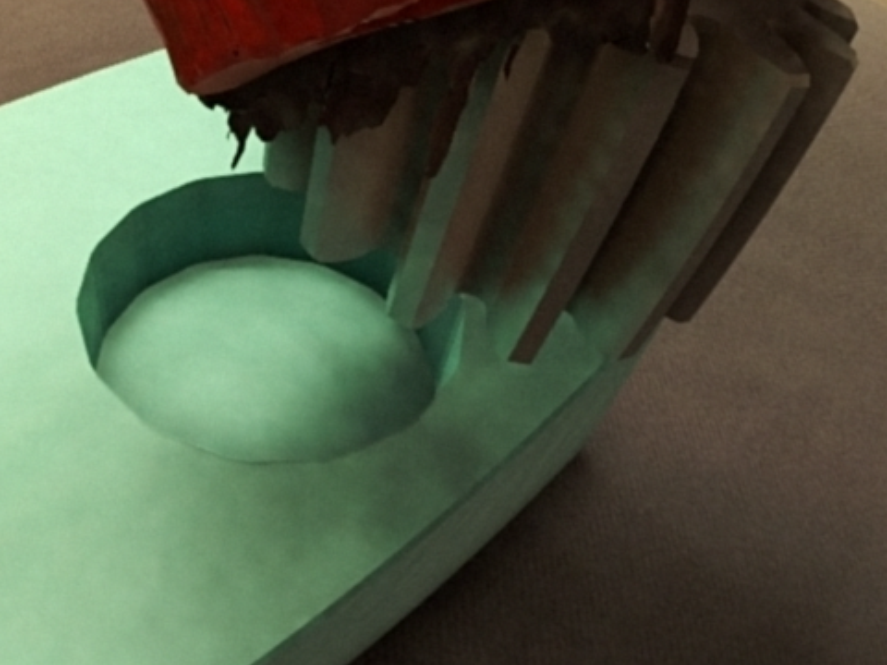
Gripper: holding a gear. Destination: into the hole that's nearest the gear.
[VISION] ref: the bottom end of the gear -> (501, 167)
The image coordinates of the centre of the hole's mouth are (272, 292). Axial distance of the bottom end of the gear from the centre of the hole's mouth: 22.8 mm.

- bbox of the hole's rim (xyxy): [76, 172, 463, 460]
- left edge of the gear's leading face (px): (268, 113)
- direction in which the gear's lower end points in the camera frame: [-0.10, 0.69, 0.72]
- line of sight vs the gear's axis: 53 deg
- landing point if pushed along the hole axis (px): (446, 335)

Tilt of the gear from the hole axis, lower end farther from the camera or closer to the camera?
farther

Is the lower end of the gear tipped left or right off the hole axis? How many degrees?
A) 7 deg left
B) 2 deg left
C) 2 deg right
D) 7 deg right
B

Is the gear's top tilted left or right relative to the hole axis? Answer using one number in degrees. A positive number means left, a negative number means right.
-2

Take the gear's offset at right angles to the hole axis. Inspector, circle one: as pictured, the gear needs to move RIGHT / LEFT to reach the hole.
Left

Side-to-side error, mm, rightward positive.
19.5 mm

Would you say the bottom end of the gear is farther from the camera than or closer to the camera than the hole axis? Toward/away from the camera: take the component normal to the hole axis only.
closer

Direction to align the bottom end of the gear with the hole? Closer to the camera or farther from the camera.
farther
